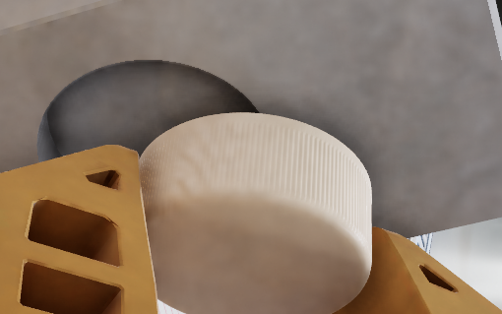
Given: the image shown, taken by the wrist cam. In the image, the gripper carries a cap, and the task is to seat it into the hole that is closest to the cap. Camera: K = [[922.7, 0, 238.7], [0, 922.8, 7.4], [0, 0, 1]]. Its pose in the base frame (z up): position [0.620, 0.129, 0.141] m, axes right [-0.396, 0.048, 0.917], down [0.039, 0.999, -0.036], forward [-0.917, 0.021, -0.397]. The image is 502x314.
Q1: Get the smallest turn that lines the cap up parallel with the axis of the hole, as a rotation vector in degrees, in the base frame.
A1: [6, -4, -9]
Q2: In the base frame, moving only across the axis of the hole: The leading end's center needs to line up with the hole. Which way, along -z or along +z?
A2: -z
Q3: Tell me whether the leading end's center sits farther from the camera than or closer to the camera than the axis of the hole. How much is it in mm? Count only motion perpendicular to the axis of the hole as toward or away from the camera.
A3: 2 mm farther
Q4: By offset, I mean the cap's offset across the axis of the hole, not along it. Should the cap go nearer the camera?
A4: Yes
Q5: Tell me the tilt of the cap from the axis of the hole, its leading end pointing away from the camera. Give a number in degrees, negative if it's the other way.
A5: -11
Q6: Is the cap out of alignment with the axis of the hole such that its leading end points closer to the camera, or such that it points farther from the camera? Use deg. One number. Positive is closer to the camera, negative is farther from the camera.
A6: +11
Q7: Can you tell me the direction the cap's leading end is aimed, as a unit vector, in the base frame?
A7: [-0.73, -0.66, -0.19]
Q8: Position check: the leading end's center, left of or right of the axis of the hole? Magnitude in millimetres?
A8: 15 mm right
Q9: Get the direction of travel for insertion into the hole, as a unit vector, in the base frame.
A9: [-0.80, -0.52, -0.30]
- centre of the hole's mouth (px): [155, 155]
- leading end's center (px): [252, 189]
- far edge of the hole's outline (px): [152, 239]
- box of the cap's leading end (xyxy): [135, 111, 370, 255]
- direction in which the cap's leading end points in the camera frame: [0.08, -0.68, 0.73]
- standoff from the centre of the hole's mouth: 5 mm
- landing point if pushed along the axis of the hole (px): [252, 169]
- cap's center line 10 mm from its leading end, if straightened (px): [252, 238]
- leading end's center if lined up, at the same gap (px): [152, 175]
